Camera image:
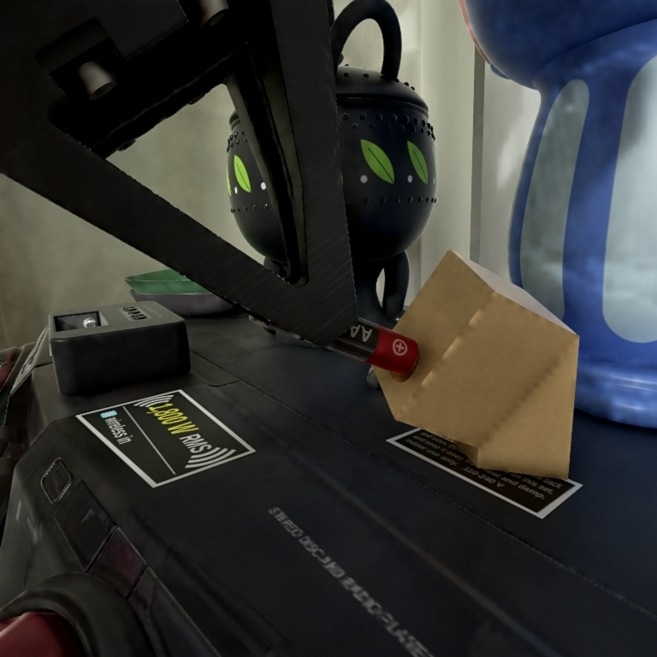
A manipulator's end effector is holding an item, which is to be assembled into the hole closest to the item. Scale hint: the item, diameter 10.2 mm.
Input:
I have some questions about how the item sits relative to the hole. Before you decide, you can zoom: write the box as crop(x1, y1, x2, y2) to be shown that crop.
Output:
crop(300, 290, 470, 460)
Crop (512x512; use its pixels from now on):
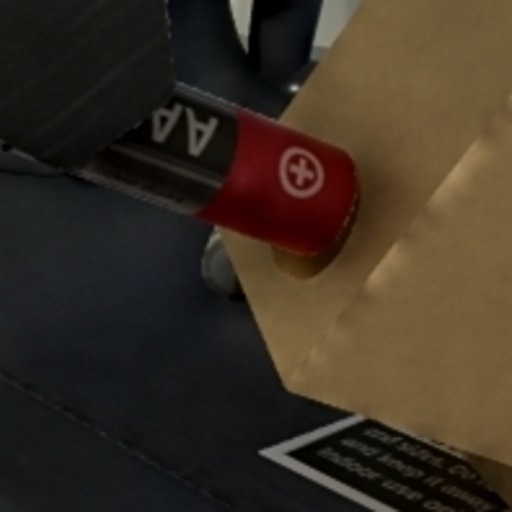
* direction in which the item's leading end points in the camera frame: [0.87, 0.33, 0.37]
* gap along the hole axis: 0.6 mm
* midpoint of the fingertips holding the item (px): (67, 94)
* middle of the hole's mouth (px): (314, 213)
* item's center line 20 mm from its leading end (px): (142, 133)
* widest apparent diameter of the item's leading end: 111 px
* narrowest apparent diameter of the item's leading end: 62 px
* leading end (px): (334, 206)
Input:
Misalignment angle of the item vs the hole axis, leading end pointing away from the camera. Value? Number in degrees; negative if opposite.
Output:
-1
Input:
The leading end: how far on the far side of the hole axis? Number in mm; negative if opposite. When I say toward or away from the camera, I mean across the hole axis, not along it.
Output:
-3.5
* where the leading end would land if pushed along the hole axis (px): (340, 208)
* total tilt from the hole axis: 2°
